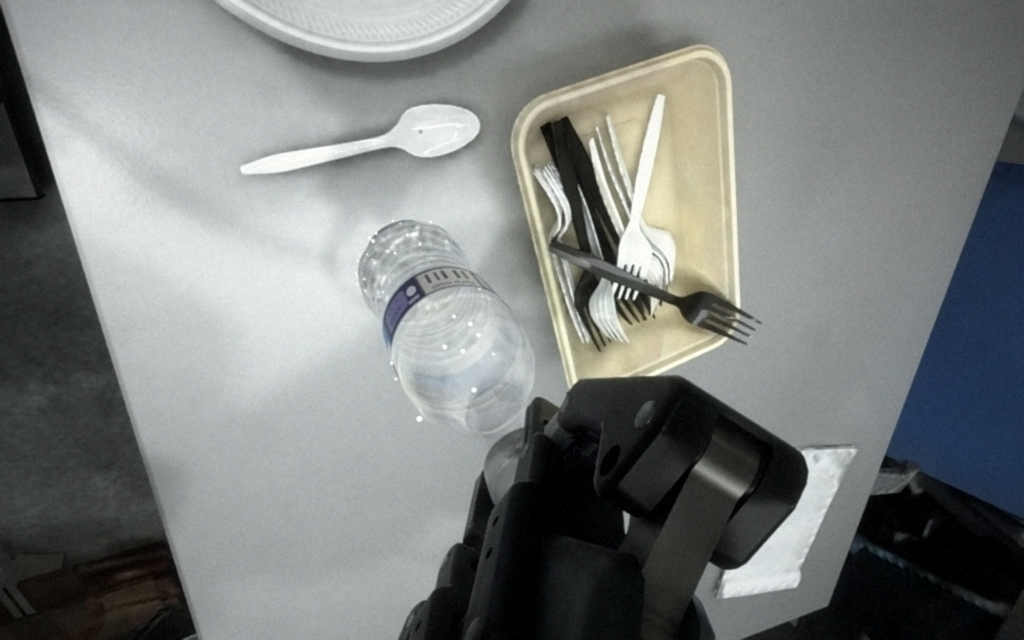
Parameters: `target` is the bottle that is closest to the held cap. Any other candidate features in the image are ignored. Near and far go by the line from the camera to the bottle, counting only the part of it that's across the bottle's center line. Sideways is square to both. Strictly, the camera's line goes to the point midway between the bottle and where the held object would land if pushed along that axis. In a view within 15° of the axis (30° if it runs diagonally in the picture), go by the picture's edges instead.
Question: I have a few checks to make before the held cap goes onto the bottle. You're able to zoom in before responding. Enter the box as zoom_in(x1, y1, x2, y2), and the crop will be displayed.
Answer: zoom_in(430, 340, 610, 520)
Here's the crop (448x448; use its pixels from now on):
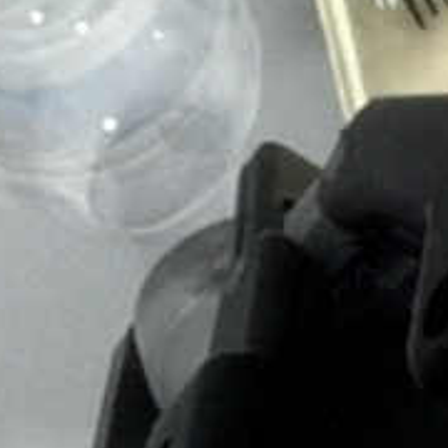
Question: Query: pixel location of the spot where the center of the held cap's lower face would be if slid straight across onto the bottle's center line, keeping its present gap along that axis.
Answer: [236, 301]
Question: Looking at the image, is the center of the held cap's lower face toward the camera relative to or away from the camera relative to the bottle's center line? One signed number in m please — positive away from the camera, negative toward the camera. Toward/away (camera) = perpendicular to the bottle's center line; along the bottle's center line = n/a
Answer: 0.000
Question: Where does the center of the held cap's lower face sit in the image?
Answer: [237, 301]
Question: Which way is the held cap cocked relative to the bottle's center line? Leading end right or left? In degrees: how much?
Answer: right, 6 degrees
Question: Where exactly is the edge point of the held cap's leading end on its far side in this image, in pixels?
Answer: [278, 370]
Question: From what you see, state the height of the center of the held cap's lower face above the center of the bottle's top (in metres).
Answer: 0.022 m
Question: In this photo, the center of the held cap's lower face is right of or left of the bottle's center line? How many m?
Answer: 0.000 m
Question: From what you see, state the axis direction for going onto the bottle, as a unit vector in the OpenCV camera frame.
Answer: [-0.34, -0.40, 0.85]
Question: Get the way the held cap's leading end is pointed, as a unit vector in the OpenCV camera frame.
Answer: [-0.23, -0.41, 0.88]
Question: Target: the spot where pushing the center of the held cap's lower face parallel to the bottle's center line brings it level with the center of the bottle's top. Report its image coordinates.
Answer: [184, 211]
